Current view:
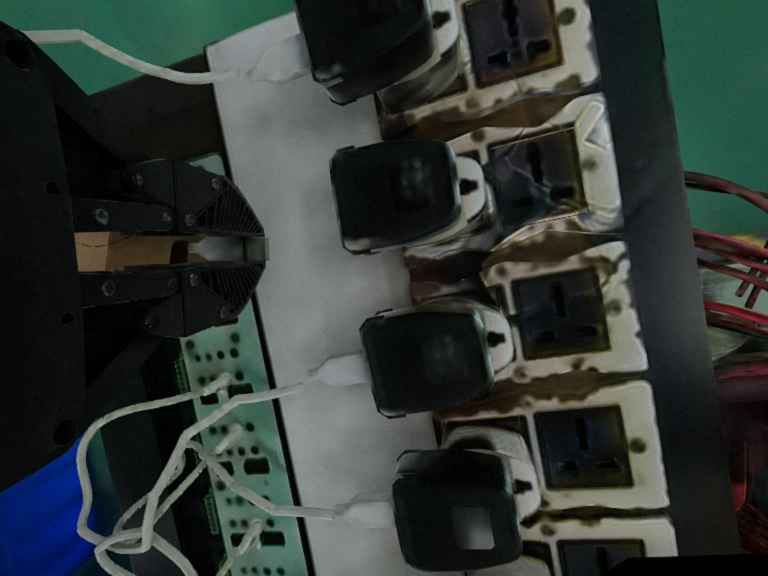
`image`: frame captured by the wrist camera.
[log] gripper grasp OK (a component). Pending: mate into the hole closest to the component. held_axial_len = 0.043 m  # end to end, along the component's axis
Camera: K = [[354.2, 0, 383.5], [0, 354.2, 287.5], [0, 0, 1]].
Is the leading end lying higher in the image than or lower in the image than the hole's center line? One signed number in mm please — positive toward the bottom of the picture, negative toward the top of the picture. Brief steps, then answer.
Leading end at [190, 248], hole at [178, 259]
Gap along the axis ≈ 2.4 mm
Pushed straight in, it lands at [186, 247]
Its miss has a component of 14.0 px toward the top of the picture
Scale that way ≈ 1.89 px/mm
Offset = 14.0 / 1.89 = 7.4 mm
Final answer: -7.4
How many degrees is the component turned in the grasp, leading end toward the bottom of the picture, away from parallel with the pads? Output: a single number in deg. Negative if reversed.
-1
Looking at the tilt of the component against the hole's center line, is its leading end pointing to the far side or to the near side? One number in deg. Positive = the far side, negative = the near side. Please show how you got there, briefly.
Leading end at [190, 248]
30 mm back along its center line: [243, 248]
If it were straight, that would be at [241, 261]
The difference has a component of 0.1 px to the far side
At about 1.05 px/mm, that's 0.1 / 1.05 = 0.1 mm
Its back end leans asin(0.1 / 30) = 0° that way
Final answer: 0
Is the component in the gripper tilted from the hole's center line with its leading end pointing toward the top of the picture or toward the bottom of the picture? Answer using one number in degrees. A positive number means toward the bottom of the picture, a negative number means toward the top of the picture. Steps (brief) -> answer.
Leading end at [190, 248]
30 mm back along its center line: [243, 248]
If it were straight, that would be at [241, 261]
The difference has a component of 13.1 px toward the top of the picture
At about 1.91 px/mm, that's 13.1 / 1.91 = 6.9 mm
Its back end leans asin(6.9 / 30) = 13° that way, so its leading end points toward the bottom of the picture
Final answer: 13
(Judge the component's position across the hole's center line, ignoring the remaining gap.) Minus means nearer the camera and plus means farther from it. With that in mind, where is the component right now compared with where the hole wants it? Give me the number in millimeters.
+2.8 mm
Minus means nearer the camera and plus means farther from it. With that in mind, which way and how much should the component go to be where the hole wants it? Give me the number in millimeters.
-2.8 mm
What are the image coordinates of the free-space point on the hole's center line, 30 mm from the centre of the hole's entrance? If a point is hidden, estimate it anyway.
[229, 273]
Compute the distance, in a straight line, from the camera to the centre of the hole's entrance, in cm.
21.6 cm
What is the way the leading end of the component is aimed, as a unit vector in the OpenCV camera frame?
[-0.99, -0.03, 0.12]
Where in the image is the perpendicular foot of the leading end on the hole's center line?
[182, 260]
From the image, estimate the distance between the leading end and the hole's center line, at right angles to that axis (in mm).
8.0 mm
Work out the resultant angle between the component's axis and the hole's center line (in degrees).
13°
